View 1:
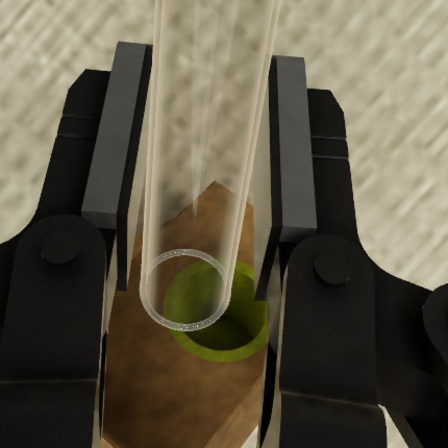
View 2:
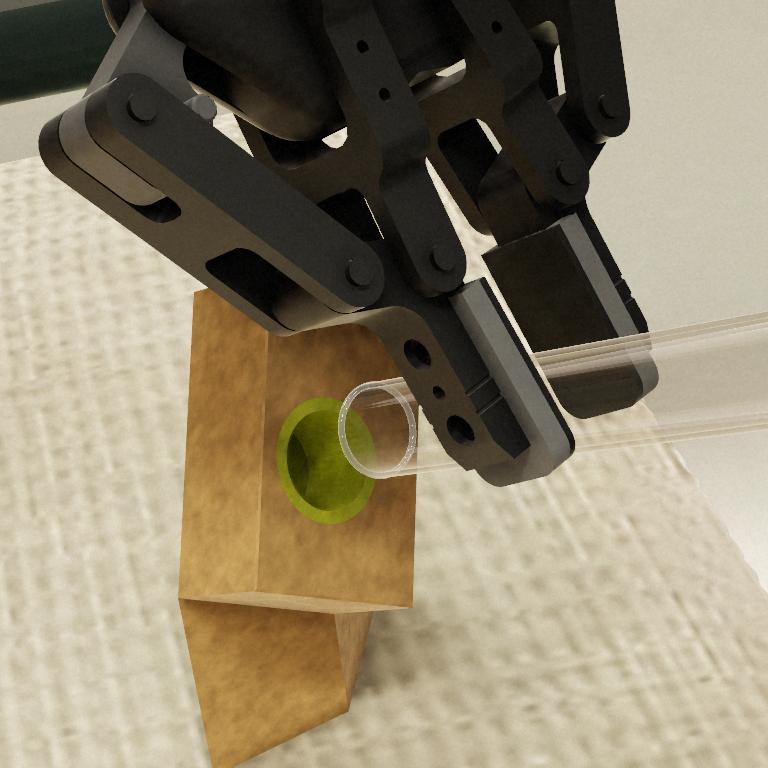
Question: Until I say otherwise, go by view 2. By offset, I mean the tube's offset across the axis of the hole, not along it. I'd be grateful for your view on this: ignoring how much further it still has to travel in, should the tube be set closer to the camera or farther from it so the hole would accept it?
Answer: closer

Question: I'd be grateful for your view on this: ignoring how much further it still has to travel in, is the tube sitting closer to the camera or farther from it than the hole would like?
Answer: farther

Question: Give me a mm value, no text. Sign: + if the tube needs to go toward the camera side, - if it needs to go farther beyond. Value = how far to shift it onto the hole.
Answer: 7.5

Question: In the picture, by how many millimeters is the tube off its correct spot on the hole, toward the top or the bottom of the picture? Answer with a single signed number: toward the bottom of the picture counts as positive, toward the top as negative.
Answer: -4.5 mm

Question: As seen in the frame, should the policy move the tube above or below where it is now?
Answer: Below

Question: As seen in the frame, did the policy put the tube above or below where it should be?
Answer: Above
